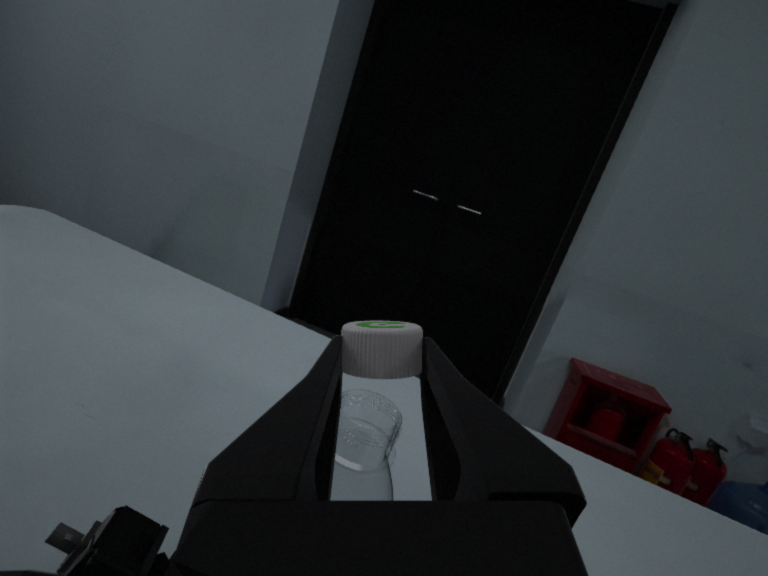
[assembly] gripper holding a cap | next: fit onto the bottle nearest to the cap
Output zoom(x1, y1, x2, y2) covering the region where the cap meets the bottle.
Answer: zoom(290, 300, 470, 480)
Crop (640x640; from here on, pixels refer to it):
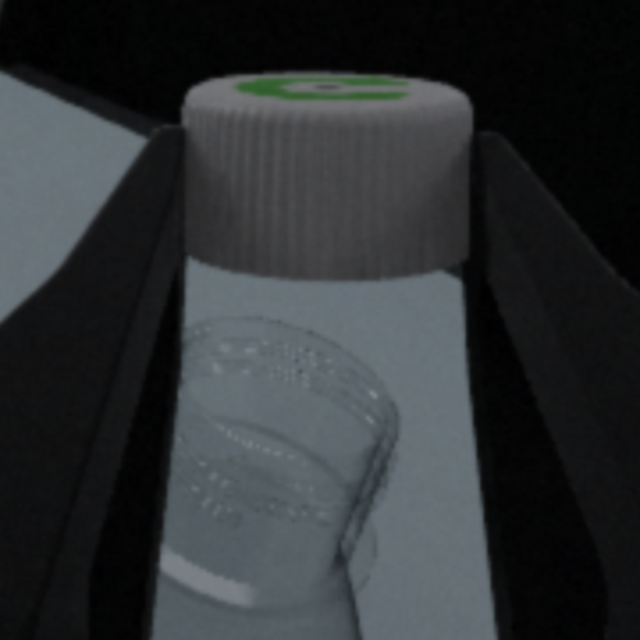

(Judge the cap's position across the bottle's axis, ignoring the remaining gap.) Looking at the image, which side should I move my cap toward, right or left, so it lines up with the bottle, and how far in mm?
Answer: Right, 1 mm

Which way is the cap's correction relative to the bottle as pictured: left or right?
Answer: Right

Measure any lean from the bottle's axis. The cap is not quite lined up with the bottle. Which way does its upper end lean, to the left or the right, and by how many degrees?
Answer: To the left, 18°

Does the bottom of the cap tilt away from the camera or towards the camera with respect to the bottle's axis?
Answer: towards

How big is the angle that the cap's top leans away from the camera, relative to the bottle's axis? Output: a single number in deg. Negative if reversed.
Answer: 11

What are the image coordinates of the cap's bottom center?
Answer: (325, 244)

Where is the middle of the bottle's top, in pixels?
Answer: (284, 384)

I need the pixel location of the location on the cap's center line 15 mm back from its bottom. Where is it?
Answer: (328, 106)

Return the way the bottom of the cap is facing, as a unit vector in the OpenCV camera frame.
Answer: [-0.02, 1.00, 0.03]

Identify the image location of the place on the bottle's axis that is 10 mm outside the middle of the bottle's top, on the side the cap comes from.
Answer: (312, 307)

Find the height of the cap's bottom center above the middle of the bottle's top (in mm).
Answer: 18 mm

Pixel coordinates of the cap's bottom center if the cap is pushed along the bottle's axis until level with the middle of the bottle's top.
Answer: (276, 381)

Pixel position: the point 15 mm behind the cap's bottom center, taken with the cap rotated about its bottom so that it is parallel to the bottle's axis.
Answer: (369, 121)
